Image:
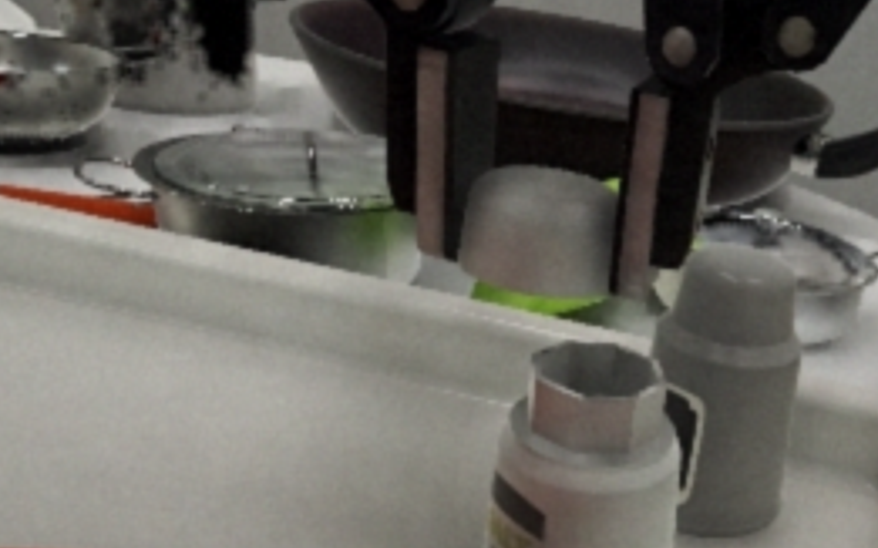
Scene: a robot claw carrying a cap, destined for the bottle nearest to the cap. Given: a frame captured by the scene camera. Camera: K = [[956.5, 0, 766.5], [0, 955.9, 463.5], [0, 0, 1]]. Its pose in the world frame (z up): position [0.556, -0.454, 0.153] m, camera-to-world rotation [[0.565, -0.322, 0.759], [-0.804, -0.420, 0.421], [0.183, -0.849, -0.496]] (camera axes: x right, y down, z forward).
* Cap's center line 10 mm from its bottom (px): [549, 216]
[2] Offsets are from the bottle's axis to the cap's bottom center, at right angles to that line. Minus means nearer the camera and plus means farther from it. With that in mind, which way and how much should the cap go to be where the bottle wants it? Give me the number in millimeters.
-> -12.6 mm
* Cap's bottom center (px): [545, 267]
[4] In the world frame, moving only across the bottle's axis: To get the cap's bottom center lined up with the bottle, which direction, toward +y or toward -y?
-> -y
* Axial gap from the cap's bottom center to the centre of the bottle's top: 14.2 mm
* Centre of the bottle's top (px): [599, 369]
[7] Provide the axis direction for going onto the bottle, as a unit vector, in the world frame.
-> [0.00, 0.00, -1.00]
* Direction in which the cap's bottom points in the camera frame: [-0.19, 0.86, 0.48]
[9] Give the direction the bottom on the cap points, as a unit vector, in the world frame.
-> [-0.02, -0.01, -1.00]
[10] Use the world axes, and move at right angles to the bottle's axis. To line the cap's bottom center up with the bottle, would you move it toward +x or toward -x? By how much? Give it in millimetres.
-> -x, 1.2 mm
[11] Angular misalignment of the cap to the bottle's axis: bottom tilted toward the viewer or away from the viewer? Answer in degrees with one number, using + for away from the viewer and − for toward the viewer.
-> -1
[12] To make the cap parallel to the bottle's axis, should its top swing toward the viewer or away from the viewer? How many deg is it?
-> Toward, 1 degree
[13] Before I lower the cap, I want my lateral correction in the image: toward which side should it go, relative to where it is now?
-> The right.
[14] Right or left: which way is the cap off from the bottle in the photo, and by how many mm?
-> Left, 11.8 mm
